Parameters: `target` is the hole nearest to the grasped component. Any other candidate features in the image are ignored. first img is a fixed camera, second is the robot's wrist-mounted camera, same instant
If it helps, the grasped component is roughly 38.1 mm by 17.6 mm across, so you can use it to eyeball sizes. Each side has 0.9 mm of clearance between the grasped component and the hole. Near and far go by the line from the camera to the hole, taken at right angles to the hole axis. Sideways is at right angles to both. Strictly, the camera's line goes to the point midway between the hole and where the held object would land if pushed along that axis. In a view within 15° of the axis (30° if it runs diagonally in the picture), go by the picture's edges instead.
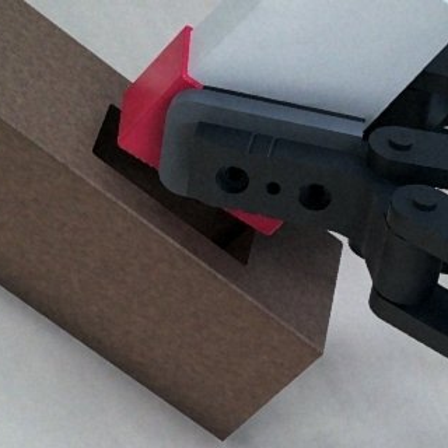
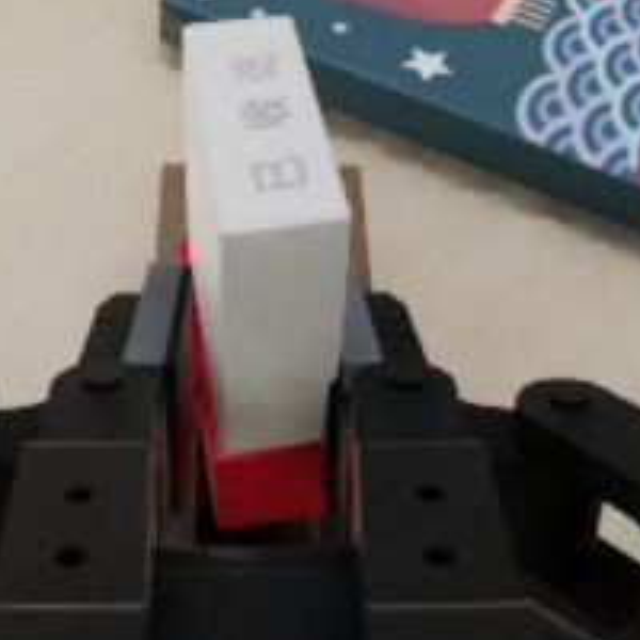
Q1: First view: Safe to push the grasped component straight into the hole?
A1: No. Twist the grasped component 9° clockwise, as seen from its tail end. Then slide it straight in.
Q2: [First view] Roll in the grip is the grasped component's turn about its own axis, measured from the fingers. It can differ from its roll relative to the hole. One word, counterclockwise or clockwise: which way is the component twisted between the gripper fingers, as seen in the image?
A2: counterclockwise
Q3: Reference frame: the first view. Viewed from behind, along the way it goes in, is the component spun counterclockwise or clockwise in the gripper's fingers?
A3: counterclockwise
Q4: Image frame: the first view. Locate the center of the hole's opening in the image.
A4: (178, 184)
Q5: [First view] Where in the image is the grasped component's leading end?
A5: (196, 165)
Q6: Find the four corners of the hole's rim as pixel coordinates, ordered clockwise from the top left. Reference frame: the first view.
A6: (110, 102), (259, 214), (246, 267), (91, 152)
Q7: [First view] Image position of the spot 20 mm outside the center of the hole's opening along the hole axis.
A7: (238, 124)
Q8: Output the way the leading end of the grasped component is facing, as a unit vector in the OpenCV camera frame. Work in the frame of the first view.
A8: [-0.62, 0.58, 0.53]
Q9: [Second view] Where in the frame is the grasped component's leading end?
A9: (255, 413)
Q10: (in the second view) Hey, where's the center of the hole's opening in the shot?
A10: (253, 433)
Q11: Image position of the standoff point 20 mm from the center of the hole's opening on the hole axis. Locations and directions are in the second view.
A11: (254, 368)
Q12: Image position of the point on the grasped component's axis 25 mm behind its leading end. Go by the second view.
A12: (256, 323)
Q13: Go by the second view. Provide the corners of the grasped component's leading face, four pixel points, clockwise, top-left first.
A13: (184, 323), (288, 309), (335, 512), (217, 530)
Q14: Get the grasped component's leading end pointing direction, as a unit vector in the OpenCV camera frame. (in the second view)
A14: [-0.02, 0.72, 0.69]
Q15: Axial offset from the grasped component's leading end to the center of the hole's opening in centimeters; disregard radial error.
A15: 0.63 cm
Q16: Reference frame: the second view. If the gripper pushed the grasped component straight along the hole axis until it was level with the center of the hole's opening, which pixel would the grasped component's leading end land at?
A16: (254, 432)
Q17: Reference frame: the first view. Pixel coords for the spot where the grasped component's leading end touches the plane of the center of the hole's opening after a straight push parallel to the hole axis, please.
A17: (177, 183)
